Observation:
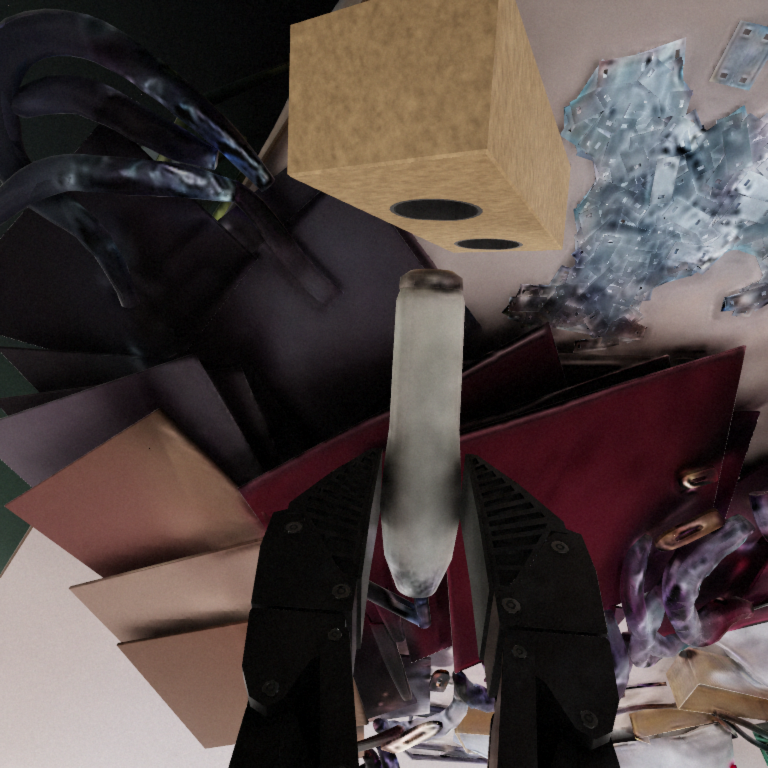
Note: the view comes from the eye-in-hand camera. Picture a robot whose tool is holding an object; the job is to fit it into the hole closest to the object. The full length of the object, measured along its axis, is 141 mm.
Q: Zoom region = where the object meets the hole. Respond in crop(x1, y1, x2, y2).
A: crop(230, 140, 680, 590)
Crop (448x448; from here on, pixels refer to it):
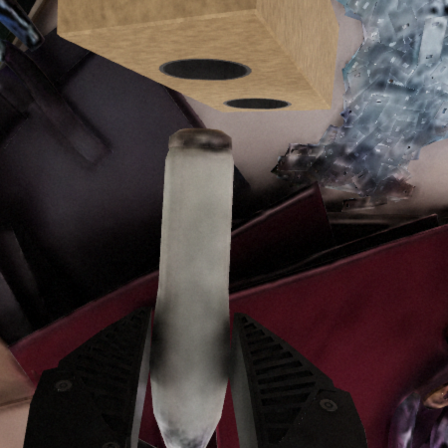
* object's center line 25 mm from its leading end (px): (197,199)
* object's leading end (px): (201,131)
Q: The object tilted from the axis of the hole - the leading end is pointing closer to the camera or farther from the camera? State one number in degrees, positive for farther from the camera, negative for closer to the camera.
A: 1
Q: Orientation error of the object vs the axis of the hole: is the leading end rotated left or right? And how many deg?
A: 1° left
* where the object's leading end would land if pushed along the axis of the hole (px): (204,75)
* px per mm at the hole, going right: 2.9
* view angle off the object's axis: 83°
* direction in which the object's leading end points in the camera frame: [0.04, -0.99, -0.12]
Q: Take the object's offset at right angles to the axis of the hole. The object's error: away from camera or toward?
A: Away from the camera.
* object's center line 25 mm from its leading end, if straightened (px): (196,199)
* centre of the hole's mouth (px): (204,70)
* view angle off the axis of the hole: 77°
